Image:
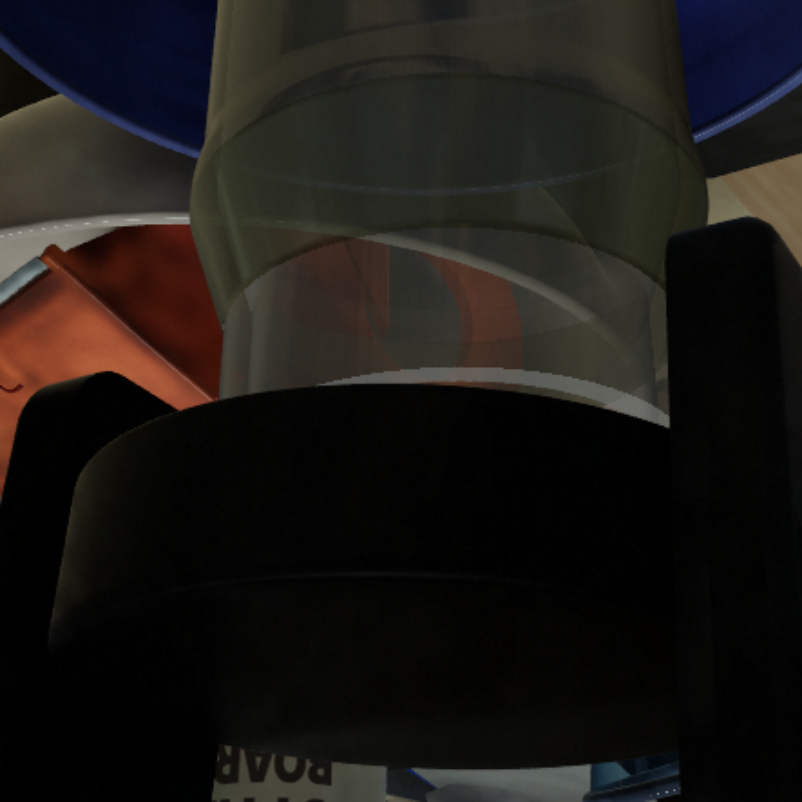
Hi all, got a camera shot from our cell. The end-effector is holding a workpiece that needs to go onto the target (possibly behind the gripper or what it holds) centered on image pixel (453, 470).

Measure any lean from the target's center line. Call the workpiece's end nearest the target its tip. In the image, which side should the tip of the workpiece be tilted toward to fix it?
Left

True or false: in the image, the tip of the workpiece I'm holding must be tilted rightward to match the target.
False

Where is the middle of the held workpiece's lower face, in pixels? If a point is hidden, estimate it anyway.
(428, 529)

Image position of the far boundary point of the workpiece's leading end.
(431, 631)

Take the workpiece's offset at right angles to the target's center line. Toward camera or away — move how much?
16.1 mm away from the camera.

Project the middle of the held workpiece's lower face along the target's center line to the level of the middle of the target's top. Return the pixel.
(427, 390)

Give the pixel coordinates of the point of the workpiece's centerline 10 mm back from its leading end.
(420, 671)

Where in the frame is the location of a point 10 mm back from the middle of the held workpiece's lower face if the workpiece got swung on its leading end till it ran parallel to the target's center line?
(429, 671)

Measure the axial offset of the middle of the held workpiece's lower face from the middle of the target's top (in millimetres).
10.9 mm

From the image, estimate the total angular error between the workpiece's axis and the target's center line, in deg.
3.1°
